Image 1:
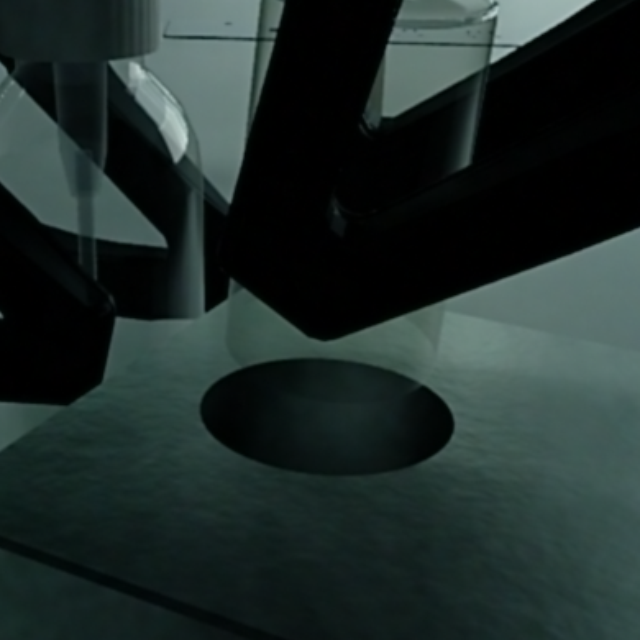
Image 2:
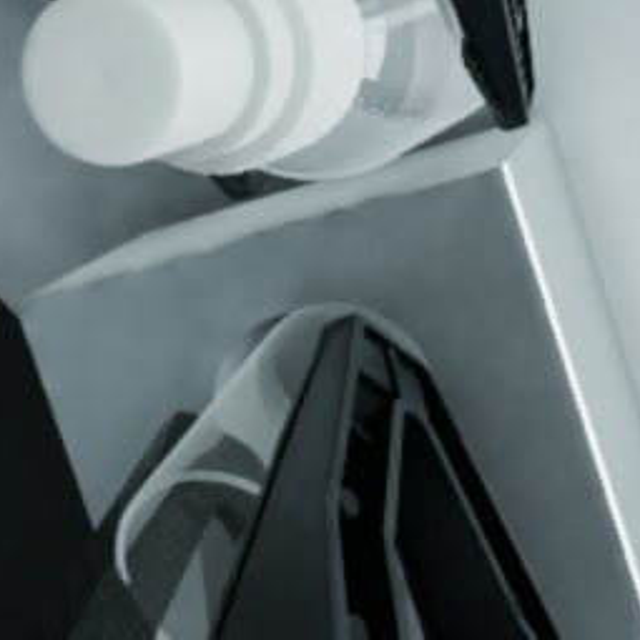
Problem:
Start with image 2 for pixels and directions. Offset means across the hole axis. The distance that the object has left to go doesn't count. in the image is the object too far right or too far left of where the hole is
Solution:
too far right
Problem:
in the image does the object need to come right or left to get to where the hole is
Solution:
left
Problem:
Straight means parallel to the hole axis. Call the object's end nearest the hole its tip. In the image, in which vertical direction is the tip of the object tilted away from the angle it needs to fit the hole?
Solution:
Up
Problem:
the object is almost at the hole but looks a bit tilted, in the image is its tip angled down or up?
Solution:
its tip is angled up.
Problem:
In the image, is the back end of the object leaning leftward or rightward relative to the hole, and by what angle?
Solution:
Leftward, 2°
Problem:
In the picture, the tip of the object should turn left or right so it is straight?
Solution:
left
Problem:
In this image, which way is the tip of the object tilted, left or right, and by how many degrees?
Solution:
Right, 2 degrees
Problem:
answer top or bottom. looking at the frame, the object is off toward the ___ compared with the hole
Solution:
top
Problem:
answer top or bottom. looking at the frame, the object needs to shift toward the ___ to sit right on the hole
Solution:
bottom
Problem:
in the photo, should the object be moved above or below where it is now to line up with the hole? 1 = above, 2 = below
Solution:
2
